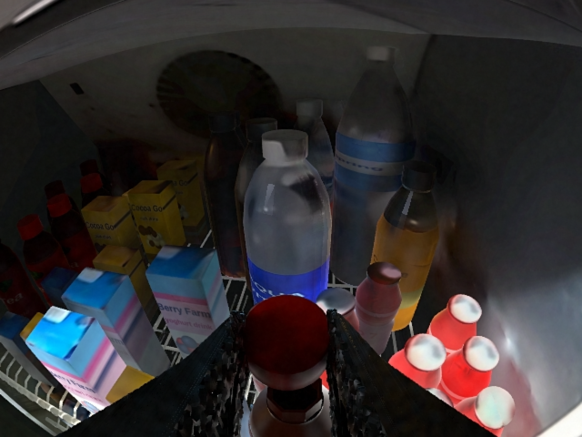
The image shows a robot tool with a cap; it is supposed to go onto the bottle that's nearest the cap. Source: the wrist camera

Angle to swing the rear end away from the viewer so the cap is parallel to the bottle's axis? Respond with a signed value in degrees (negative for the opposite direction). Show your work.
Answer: If it were straight, the cap would be seen about 34° from end-on
It's seen about 22° from end-on
Its rear end leans 34 - 22 = 12° toward the viewer, so its bottom points away from the viewer
Final answer: 12

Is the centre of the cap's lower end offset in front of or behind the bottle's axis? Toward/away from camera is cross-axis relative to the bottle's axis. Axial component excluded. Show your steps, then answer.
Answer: Bottom at [287, 349], bottle at [294, 388]
Gap along the axis ≈ 27.8 mm
Pushed straight on, it lands at [289, 384]
Its miss has a component of 3.6 px away from the viewer
Scale that way ≈ 1.99 px/mm
Offset = 3.6 / 1.99 = 1.8 mm
Final answer: Behind
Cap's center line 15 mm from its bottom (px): [286, 332]
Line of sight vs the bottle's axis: 27°
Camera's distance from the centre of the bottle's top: 13.3 cm
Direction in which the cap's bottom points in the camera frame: [0.01, 0.74, 0.68]
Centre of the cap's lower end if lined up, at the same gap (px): [293, 353]
